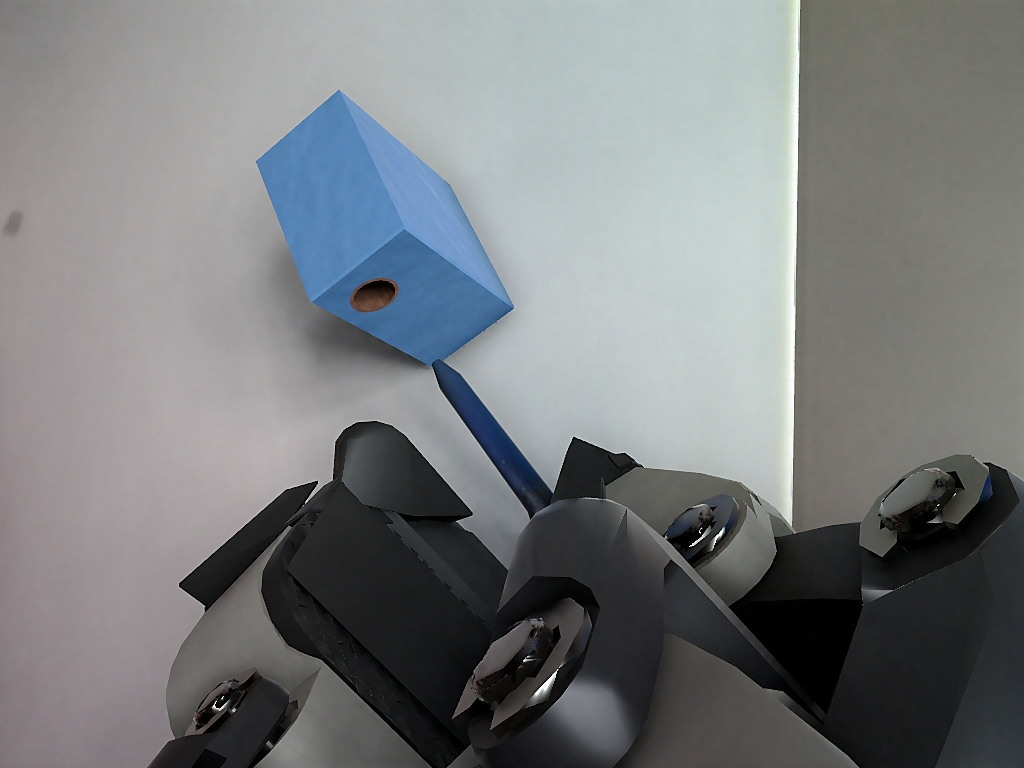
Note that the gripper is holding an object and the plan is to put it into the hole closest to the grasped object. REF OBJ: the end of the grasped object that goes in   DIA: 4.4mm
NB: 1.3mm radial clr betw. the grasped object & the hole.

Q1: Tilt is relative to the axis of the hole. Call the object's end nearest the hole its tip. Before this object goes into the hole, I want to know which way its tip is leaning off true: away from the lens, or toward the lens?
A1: Toward the lens

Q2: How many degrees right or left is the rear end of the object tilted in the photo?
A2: 12° right.

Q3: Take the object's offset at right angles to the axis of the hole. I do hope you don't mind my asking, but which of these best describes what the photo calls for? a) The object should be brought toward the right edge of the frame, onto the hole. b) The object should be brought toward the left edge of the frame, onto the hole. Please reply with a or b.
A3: b
